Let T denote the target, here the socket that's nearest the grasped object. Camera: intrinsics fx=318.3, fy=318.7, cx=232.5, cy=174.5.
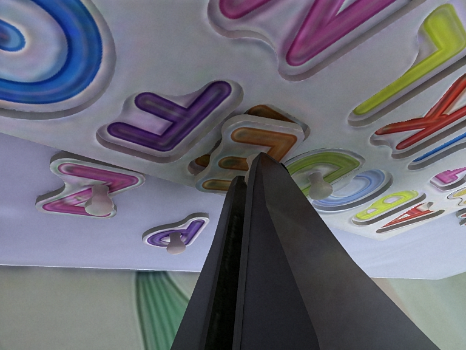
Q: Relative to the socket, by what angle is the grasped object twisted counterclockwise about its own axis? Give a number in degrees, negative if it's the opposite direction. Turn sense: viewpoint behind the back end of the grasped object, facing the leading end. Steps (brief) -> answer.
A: Across its leading end, its midline runs from [207, 153] to [278, 161]
Matched to the socket, that would run from [213, 145] to [271, 168]
So it's rolled about 18° counterclockwise
So: 18

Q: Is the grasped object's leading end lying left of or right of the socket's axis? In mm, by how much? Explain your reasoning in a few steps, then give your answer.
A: Leading end at [244, 157], socket at [247, 151]
Gap along the axis ≈ 2.3 mm
Pushed straight in, it lands at [243, 153]
Its miss has a component of 4.5 px left
Scale that way ≈ 2.57 px/mm
Offset = 4.5 / 2.57 = 1.8 mm
So: Left, 1.8 mm

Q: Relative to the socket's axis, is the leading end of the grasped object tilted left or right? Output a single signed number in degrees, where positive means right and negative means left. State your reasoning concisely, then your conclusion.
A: Leading end at [244, 157]
10 mm back along its center line: [249, 179]
If it were straight, that would be at [249, 179]
The difference has a component of 0.2 px left
At about 2.7 px/mm, that's 0.2 / 2.7 = 0.1 mm
Its back end leans asin(0.1 / 10) = 1° that way, so its leading end points right
So: 1

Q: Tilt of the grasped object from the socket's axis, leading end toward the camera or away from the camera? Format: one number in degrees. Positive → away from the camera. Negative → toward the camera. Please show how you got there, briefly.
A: If it were straight, the grasped object would be seen about 56° from end-on
It's seen about 56° from end-on
Its back end leans 56 - 56 = 0°
So: 0

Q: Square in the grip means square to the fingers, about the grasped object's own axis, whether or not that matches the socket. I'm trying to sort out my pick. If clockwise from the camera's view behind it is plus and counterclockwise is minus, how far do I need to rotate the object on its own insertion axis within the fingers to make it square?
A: 15°

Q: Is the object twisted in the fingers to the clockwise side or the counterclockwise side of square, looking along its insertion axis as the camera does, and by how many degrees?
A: the counterclockwise side, 15 degrees

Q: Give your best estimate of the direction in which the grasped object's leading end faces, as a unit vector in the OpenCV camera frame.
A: [-0.17, -0.83, 0.53]

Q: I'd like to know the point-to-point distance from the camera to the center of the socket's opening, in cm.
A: 12.4 cm
